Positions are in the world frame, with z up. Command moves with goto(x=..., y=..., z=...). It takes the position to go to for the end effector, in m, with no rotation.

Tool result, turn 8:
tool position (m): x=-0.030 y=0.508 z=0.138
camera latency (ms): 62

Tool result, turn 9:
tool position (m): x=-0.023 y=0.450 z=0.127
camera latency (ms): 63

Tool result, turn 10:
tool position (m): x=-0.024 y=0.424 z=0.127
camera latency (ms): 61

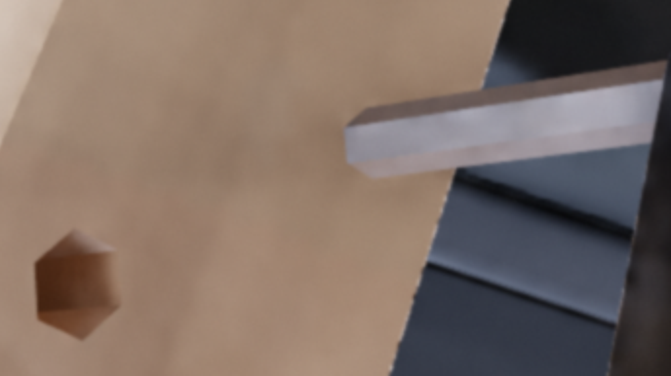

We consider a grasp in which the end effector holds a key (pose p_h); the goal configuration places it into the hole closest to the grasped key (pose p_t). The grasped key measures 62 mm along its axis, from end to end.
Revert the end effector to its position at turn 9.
goto(x=-0.023, y=0.450, z=0.127)
